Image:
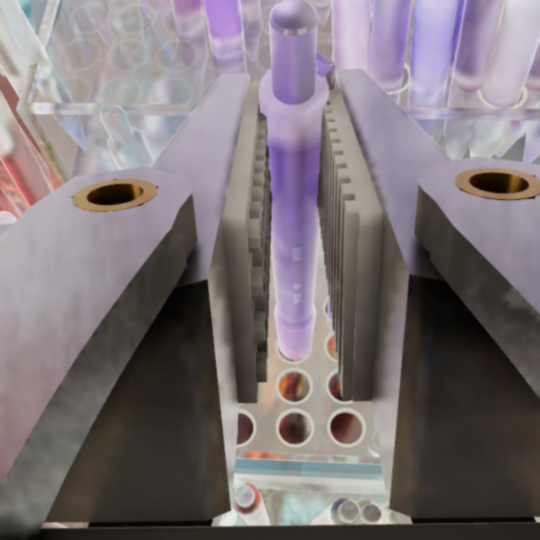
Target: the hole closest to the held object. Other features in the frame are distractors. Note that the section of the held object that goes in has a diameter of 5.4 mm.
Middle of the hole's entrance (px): [294, 385]
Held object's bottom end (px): [295, 358]
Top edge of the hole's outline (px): [293, 370]
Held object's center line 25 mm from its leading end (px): [295, 334]
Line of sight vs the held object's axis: 16°
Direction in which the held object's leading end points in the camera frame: [0.04, 0.42, 0.91]
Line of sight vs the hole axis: 14°

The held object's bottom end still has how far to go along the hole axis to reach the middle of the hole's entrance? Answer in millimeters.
Unclear when looking along the axis: probably 4 to 28 mm. A look from the side would help.
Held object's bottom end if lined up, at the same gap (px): [294, 370]
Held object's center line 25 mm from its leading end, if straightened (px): [295, 334]

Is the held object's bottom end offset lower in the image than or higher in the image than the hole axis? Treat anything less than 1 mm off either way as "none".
Higher

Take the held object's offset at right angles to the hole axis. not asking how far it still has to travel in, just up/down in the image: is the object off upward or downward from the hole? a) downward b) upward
b
